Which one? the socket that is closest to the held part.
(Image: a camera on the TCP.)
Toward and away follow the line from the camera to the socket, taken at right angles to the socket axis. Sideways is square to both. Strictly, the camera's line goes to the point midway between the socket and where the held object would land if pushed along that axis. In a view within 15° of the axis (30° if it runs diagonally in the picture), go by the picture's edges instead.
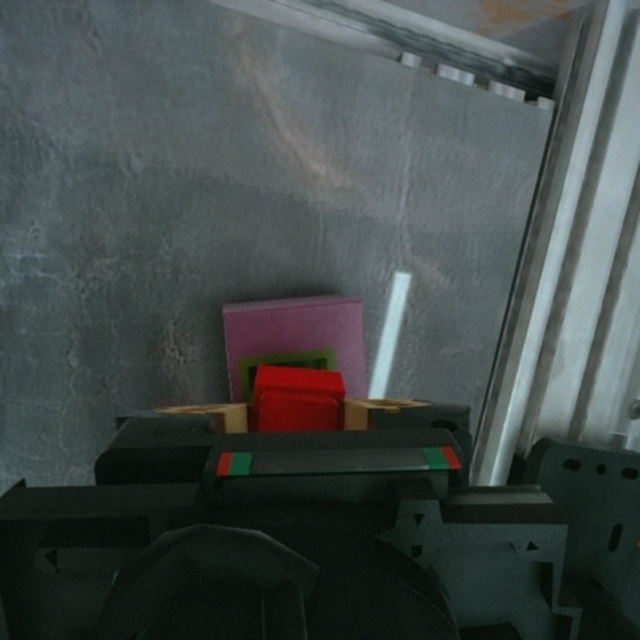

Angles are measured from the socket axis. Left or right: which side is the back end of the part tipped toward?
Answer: Left
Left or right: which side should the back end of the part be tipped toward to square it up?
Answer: Right
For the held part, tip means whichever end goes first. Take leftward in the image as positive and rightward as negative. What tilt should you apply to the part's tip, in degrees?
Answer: 11°
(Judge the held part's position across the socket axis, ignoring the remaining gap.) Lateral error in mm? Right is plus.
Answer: 0.8 mm
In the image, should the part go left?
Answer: Yes
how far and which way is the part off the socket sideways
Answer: 0.8 mm right
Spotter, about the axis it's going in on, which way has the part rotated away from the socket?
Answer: Clockwise
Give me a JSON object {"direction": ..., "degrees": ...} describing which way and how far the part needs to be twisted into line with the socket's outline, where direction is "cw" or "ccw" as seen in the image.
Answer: {"direction": "ccw", "degrees": 9}
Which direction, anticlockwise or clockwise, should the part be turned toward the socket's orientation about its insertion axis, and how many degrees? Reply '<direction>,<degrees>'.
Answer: anticlockwise,9
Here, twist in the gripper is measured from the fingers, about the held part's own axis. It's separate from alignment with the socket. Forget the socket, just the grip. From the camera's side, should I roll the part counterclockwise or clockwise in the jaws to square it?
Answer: counterclockwise
